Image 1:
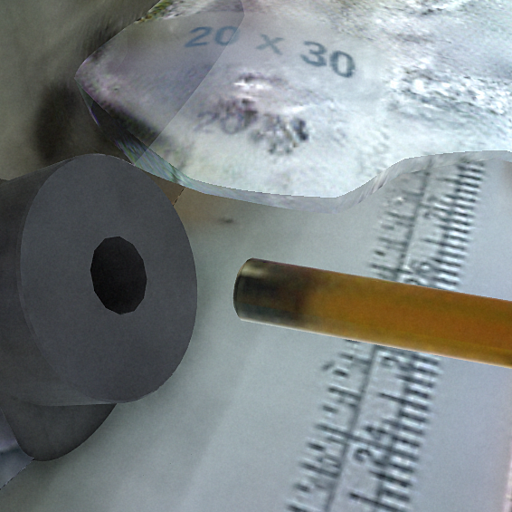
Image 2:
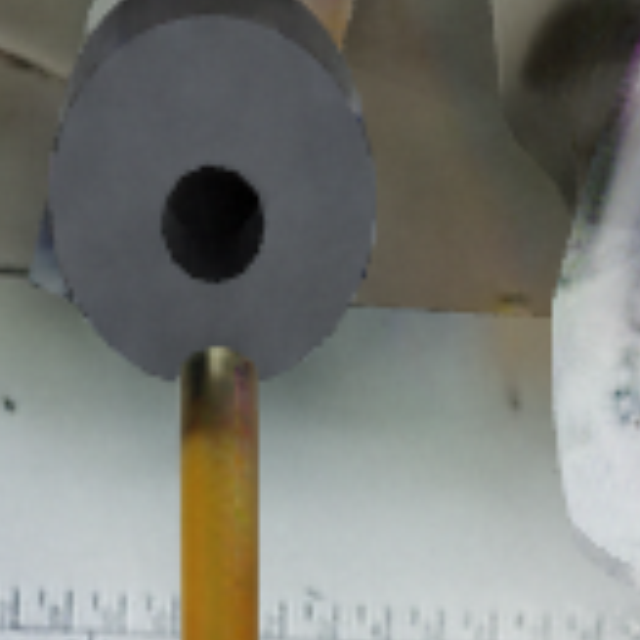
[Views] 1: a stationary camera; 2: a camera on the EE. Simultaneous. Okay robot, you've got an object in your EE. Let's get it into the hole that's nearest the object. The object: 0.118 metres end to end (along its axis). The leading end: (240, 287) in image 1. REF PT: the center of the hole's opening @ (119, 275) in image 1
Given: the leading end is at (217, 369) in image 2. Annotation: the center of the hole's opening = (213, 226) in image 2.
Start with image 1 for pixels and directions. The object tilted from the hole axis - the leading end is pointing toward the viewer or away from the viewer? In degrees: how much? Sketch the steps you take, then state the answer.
If it were straight, the object would be seen about 55° from end-on
It's seen about 73° from end-on
Its back end leans 73 - 55 = 18° away from the viewer, so its leading end points toward the viewer
So: toward, 18 degrees
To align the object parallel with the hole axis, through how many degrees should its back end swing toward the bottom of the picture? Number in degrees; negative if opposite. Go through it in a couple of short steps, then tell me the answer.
Leading end at (240, 287)
30 mm back along its center line: (408, 316)
If it were straight, that would be at (393, 263)
The difference has a component of 58.3 px toward the bottom of the picture
At about 6.11 px/mm, that's 58.3 / 6.11 = 9.5 mm
Its back end leans asin(9.5 / 30) = 18° that way, so its leading end points toward the top of the picture
So: -18
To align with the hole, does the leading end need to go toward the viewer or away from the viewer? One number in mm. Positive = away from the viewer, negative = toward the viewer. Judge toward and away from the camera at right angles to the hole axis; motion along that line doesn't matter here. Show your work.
Image 1: leading end at (240, 287), hole at (119, 275)
Image 2: leading end at (217, 369), hole at (213, 226)
Let g be the gap along the axis, d the offset away from image 1's camera, and s the offset downward in image 1
s ≈ 6.5 mm
In image 1 it looks 21.4 mm out along the axis: 0.72 g + 0.7 d - 0.02 s = 21.4
In image 2 it looks 0.3 mm across the axis (right is positive): 0.74 d - 0.68 s = 0.3
Solving: g = 23.7 mm, d = 6.4 mm
So: -6.4
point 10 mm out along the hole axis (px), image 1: (157, 267)
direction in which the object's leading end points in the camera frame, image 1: [-0.92, -0.14, 0.36]
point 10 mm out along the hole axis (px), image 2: (213, 256)
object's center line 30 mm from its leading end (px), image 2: (219, 561)
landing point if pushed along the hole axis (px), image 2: (216, 291)
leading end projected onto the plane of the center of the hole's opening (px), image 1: (146, 302)
